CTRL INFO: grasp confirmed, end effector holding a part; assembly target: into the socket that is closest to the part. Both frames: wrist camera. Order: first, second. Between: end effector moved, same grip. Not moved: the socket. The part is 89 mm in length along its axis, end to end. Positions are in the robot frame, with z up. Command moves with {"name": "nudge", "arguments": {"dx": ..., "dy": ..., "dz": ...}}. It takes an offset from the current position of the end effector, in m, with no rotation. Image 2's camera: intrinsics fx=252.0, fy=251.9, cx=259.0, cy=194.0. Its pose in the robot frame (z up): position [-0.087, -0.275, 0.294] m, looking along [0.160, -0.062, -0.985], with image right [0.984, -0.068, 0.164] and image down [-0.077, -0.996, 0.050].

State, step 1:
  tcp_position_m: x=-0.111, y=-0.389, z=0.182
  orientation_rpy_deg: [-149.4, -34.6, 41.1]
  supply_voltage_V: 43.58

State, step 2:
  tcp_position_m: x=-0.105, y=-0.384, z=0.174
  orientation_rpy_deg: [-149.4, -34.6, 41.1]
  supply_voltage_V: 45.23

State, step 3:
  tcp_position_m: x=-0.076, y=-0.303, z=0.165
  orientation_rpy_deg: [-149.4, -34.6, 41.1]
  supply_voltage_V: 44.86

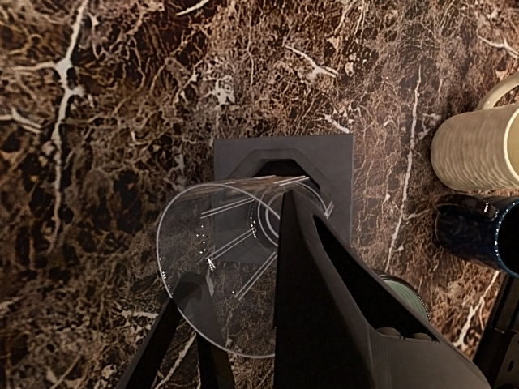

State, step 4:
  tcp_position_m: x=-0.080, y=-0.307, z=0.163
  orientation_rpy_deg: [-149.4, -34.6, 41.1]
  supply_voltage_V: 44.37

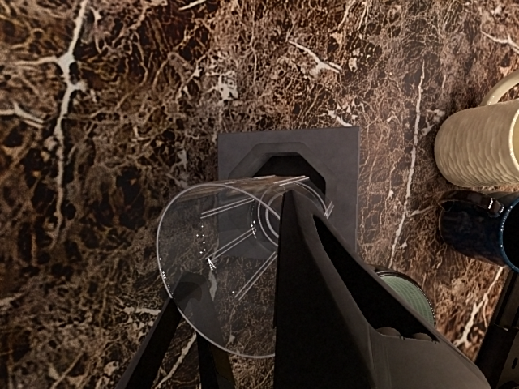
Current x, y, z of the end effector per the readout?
x=-0.080, y=-0.307, z=0.163
